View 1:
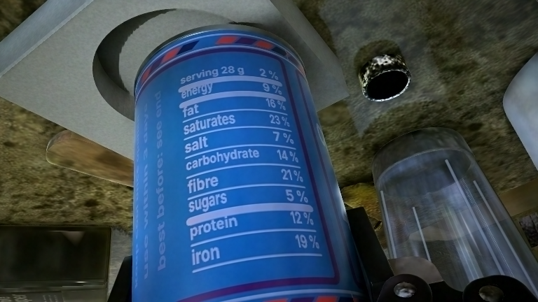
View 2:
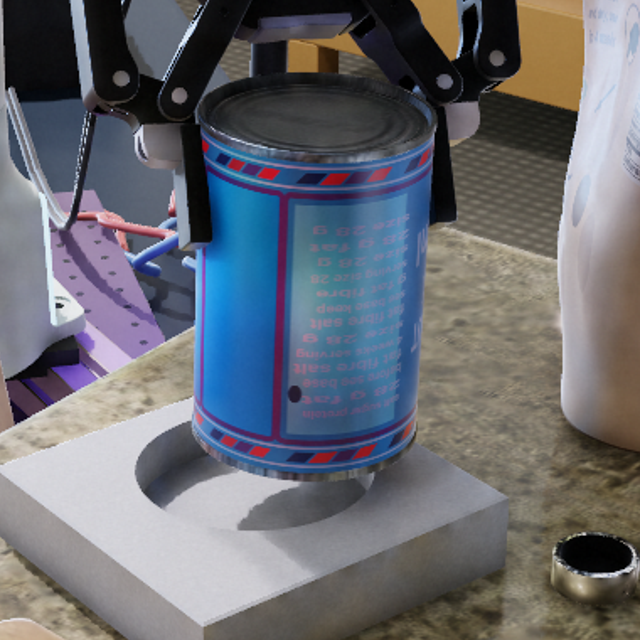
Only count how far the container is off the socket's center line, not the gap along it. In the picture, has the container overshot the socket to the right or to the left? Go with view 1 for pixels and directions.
It has overshot to the right.
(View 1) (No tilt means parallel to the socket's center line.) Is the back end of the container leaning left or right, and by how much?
Right, 2°
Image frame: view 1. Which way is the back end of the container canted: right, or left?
It's canted right.
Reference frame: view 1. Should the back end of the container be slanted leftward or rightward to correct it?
It should be slanted leftward.
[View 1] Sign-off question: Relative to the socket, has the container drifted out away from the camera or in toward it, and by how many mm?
In toward the camera, 4.9 mm
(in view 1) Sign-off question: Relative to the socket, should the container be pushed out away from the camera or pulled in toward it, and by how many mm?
Out away from the camera, 4.9 mm
